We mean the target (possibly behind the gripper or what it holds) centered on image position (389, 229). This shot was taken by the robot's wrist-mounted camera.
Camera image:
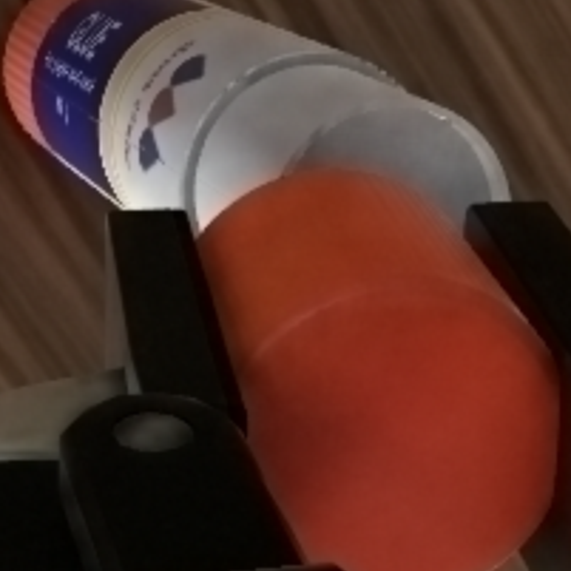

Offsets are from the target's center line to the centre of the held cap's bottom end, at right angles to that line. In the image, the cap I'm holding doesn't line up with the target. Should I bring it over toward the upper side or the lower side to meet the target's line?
upper
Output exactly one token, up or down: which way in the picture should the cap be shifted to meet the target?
up
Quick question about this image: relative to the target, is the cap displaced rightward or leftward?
It's displaced leftward.
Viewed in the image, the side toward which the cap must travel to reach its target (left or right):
Right
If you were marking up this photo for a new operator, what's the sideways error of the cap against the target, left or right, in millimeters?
Left, 9.1 mm
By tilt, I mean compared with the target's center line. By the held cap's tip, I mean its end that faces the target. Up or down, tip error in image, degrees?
Up 6.1°
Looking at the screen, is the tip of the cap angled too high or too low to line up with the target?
Too high
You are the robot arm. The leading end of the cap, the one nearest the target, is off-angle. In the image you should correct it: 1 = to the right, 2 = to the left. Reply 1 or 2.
2
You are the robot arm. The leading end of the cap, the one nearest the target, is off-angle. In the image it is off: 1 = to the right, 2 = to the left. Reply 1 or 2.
1
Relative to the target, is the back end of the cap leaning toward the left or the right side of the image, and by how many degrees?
Toward the left side, 9.9 degrees
